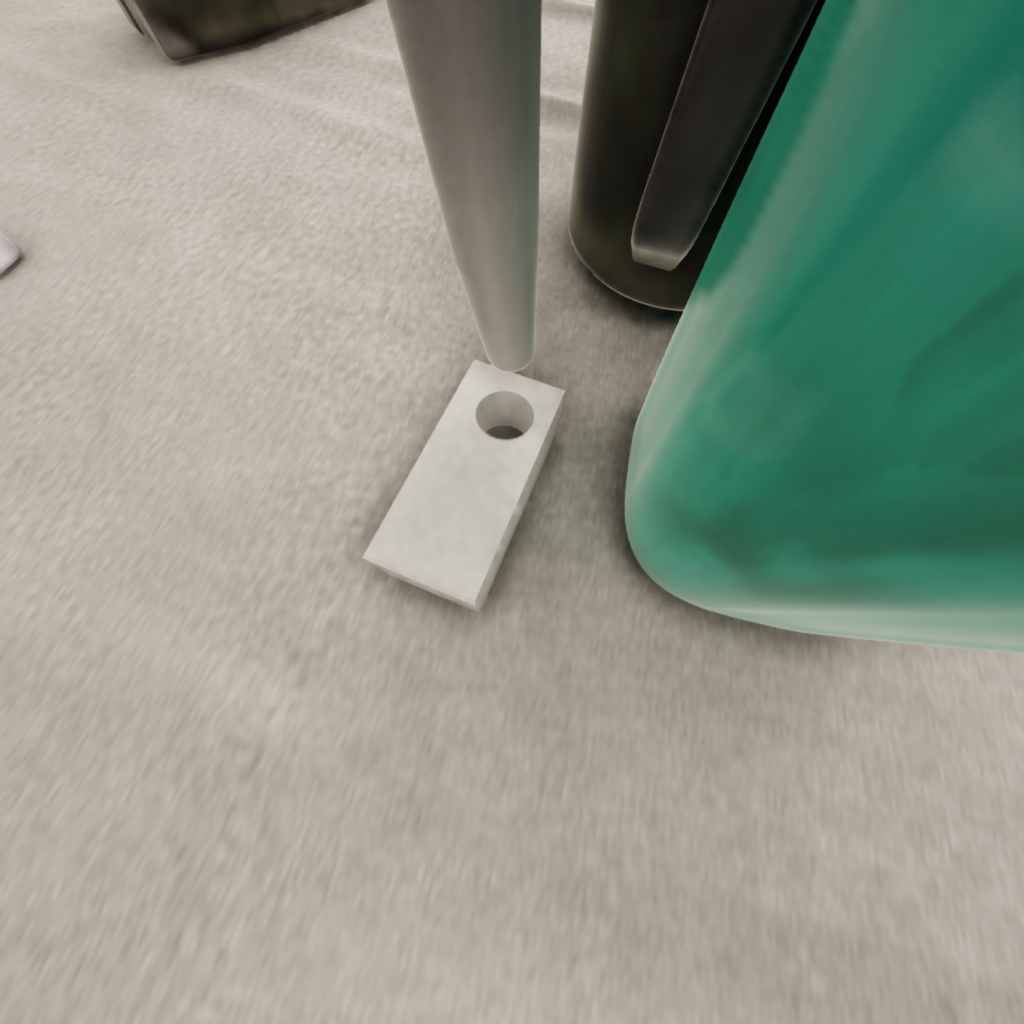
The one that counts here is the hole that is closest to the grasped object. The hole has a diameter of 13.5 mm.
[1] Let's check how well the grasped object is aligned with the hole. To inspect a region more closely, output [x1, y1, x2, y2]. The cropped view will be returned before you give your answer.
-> [340, 130, 700, 490]
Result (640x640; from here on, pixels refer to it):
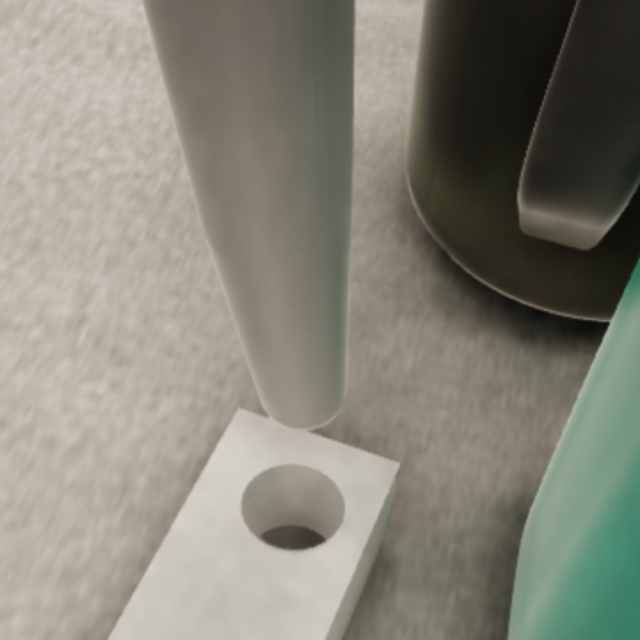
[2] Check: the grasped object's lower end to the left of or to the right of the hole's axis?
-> right
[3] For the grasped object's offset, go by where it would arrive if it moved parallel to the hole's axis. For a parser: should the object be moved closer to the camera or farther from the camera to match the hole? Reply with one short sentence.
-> It should be moved closer to the camera.
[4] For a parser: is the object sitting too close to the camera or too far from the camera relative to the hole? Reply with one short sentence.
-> It is too far from the camera.
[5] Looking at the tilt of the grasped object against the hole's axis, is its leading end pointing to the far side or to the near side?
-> far side
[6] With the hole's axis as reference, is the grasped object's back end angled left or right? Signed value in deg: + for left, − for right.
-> 6
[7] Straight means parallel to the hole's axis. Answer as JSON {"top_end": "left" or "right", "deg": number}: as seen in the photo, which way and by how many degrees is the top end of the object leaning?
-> {"top_end": "left", "deg": 6}
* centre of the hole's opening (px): (292, 506)
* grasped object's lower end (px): (304, 401)
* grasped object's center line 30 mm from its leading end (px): (265, 77)
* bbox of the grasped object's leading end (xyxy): [263, 367, 346, 437]
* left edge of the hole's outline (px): (240, 504)
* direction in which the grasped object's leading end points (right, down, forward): [0.08, 0.25, 0.96]
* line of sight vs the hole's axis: 36°
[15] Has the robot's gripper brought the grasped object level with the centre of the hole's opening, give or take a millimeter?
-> no
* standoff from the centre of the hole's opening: 15 mm
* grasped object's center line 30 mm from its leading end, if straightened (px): (317, 46)
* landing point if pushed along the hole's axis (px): (301, 486)
